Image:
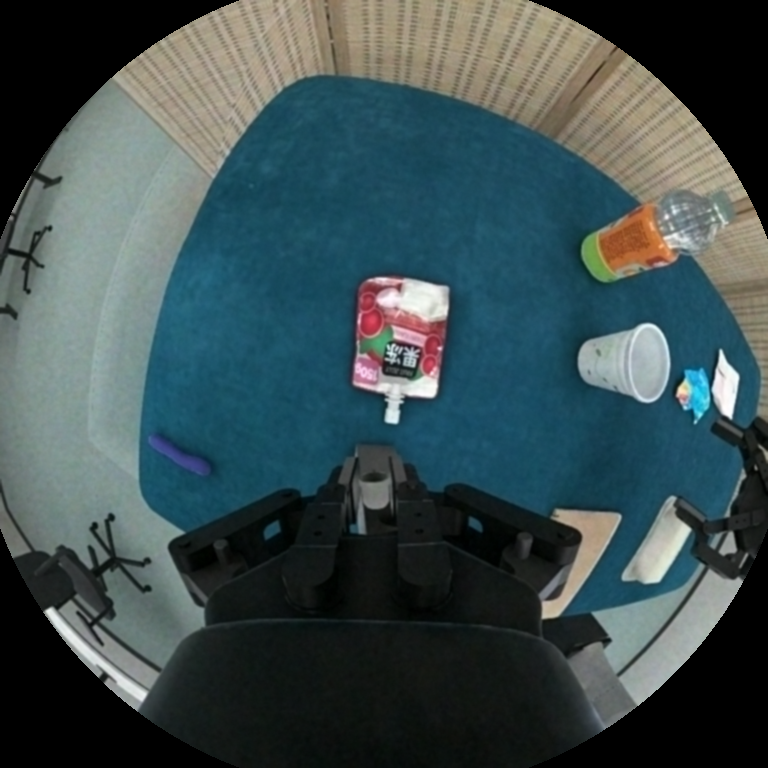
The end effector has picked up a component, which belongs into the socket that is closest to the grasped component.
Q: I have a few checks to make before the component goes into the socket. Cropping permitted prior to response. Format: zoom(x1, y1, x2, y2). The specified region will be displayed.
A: zoom(320, 440, 430, 550)
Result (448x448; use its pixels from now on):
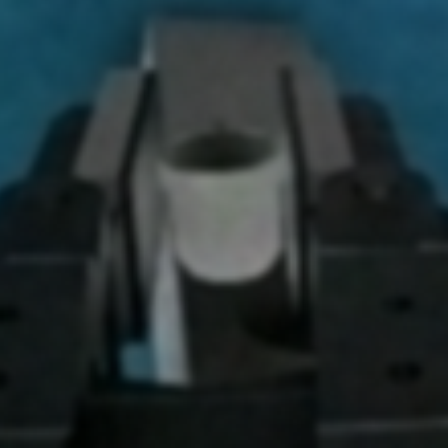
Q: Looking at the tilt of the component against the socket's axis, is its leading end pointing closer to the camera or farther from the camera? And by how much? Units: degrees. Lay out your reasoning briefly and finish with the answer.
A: If it were straight, the component would be seen about 61° from end-on
It's seen about 63° from end-on
Its back end leans 63 - 61 = 2° farther from the camera, so its leading end points closer to the camera
So: 2 degrees closer
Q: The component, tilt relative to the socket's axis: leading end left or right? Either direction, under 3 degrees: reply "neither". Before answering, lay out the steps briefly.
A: Leading end at [230, 261]
10 mm back along its center line: [225, 196]
If it were straight, that would be at [236, 197]
The difference has a component of 11.3 px left
At about 7.47 px/mm, that's 11.3 / 7.47 = 1.5 mm
Its back end leans asin(1.5 / 10) = 9° that way, so its leading end points right
So: Right
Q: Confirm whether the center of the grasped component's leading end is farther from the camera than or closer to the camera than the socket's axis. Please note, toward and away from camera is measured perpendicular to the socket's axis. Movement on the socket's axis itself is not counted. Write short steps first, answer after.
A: Leading end at [230, 261], socket at [308, 313]
Gap along the axis ≈ 4.7 mm
Pushed straight in, it lands at [227, 289]
Its miss has a component of 15.1 px farther from the camera
Scale that way ≈ 3.64 px/mm
Offset = 15.1 / 3.64 = 4.1 mm
So: Farther
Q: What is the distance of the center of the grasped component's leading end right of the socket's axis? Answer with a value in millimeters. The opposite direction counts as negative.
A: -11.4
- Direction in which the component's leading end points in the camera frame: [0.06, 1.00, 0.05]
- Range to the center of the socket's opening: 16.1 cm
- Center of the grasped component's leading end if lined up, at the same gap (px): [312, 284]
